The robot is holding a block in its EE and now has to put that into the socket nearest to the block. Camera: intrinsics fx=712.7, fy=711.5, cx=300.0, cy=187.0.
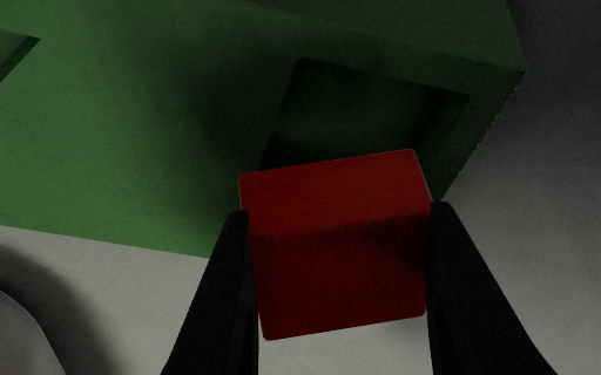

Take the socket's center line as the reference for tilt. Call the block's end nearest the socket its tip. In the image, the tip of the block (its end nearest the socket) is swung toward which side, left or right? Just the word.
left

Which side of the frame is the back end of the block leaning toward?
Right

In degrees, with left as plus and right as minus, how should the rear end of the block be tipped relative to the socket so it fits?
+8°

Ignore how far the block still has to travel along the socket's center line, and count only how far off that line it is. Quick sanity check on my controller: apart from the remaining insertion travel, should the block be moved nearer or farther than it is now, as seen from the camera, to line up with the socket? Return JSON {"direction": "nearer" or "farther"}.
{"direction": "nearer"}

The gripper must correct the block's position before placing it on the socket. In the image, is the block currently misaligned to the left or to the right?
To the left

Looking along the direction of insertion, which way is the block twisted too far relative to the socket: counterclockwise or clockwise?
counterclockwise

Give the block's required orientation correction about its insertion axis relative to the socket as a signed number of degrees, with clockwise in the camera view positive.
20°

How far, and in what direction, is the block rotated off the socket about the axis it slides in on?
20 degrees counterclockwise
